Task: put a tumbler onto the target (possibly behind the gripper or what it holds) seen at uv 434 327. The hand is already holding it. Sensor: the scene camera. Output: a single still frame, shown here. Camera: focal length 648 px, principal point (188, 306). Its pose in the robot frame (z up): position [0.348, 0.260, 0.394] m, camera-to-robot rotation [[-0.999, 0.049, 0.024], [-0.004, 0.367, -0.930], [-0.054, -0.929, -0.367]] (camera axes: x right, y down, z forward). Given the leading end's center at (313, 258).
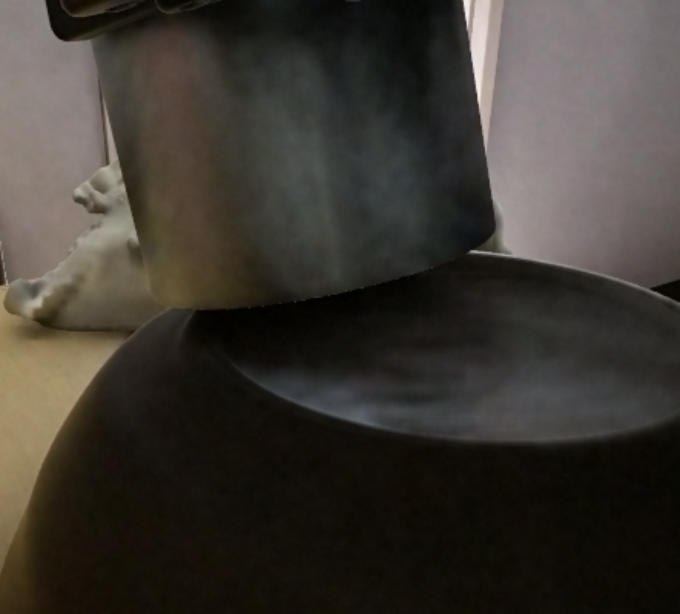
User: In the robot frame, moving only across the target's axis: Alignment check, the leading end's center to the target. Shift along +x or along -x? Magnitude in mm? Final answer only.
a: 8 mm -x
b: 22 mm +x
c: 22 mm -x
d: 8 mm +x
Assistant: c
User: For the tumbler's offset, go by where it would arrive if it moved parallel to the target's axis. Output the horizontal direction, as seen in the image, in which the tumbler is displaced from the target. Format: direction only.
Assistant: left
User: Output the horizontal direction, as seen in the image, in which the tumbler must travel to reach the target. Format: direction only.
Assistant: right
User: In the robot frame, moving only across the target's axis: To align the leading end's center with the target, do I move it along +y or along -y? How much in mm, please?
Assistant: +y, 23 mm
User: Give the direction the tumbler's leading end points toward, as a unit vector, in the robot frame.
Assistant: [-0.18, 0.15, -0.97]
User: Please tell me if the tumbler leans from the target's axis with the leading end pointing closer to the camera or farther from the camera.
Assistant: closer
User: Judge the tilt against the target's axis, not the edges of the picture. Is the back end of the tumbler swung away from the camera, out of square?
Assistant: Yes
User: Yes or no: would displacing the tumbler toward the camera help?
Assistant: Yes
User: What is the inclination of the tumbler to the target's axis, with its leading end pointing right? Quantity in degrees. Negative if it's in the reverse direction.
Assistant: 12
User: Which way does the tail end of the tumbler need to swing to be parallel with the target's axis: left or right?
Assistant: right
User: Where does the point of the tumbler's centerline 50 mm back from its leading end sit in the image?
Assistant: (271, 44)
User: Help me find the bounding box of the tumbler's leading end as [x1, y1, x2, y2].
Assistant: [152, 217, 495, 311]
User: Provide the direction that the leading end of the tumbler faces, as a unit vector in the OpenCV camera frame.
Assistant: [0.23, 0.95, 0.21]
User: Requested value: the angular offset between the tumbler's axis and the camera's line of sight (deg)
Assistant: 79°
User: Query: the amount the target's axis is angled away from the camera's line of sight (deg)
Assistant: 67°
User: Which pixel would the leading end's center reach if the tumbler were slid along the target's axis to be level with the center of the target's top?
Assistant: (313, 295)
